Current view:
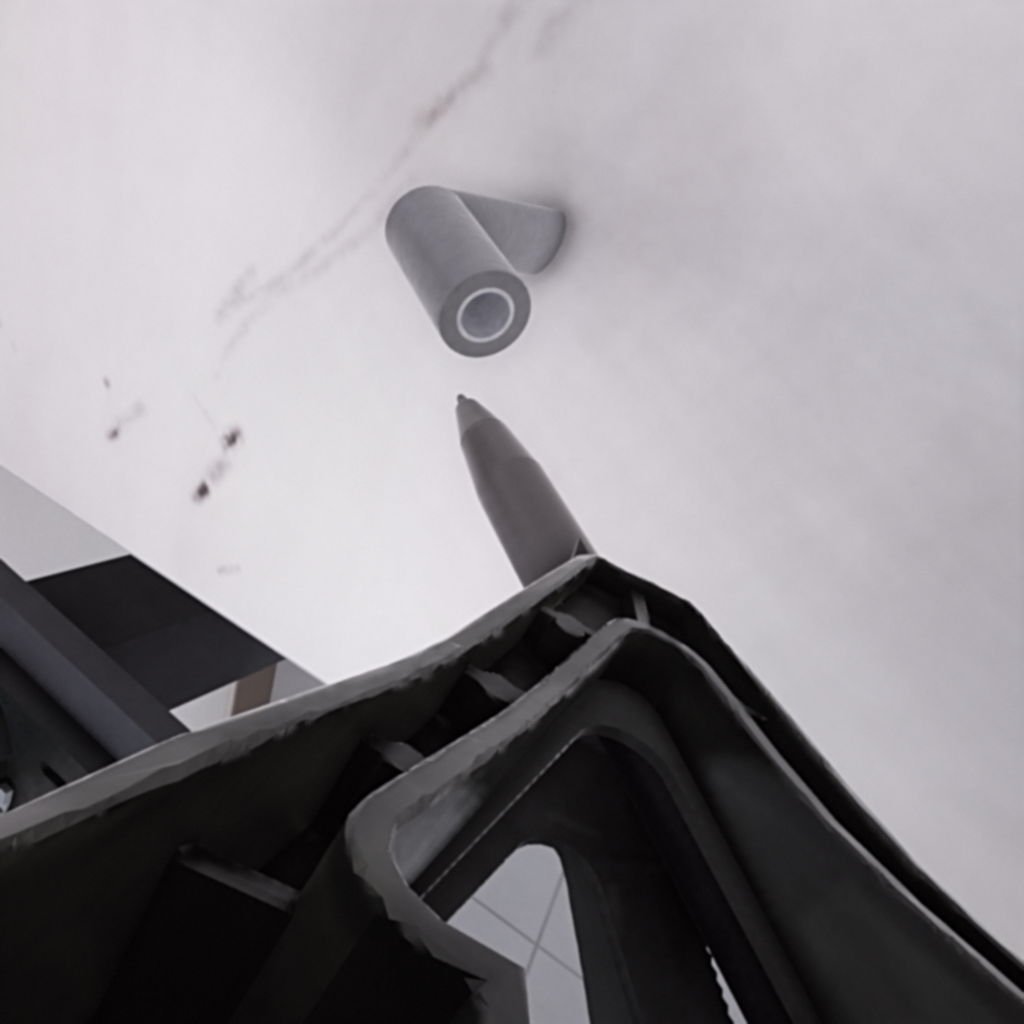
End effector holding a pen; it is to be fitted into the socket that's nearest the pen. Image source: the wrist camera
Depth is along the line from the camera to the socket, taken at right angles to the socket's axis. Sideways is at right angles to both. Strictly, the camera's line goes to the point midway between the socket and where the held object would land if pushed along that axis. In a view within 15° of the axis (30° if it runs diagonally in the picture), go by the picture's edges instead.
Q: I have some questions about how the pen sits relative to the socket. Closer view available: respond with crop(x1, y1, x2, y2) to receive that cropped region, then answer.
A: crop(240, 230, 580, 570)
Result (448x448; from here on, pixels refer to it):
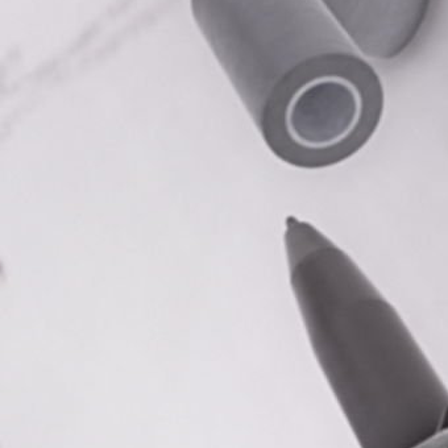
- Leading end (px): (289, 218)
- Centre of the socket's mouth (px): (323, 112)
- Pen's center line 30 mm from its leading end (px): (388, 390)
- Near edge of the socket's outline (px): (309, 87)
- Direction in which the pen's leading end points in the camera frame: [-0.34, -0.61, 0.71]
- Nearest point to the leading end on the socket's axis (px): (372, 184)
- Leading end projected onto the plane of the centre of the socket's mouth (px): (246, 143)
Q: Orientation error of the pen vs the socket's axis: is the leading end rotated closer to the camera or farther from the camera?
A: Farther
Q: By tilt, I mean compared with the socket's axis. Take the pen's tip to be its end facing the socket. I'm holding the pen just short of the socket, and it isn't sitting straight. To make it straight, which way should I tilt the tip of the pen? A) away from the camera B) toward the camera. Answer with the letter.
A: B
